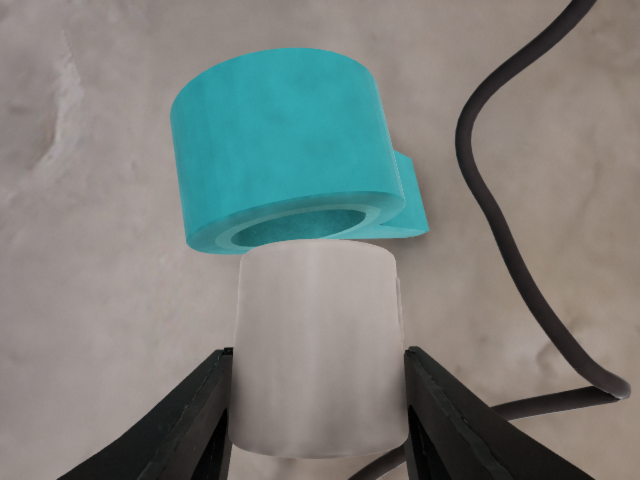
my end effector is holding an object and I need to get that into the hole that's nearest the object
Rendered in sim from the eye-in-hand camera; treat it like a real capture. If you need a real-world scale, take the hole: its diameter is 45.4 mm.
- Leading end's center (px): [318, 260]
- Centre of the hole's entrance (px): [299, 230]
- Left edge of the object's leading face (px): [242, 261]
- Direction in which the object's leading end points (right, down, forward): [0.00, -0.95, 0.30]
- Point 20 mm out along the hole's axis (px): [310, 289]
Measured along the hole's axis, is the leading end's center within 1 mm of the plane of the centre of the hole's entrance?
No
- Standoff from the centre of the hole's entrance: 14 mm
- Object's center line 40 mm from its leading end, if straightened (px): [347, 413]
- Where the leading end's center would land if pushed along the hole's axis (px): [308, 212]
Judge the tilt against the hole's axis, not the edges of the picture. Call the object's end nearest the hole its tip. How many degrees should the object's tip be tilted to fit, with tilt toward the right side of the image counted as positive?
-11°
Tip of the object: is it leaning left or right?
Right.
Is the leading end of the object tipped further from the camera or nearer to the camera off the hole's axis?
Further
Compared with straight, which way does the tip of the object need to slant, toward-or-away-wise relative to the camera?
Toward the camera
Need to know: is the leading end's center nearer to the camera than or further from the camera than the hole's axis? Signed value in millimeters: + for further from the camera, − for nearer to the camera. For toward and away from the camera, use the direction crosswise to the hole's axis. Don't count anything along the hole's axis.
-21
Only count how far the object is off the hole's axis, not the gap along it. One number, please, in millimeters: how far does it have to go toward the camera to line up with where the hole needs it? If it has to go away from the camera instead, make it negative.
-21 mm
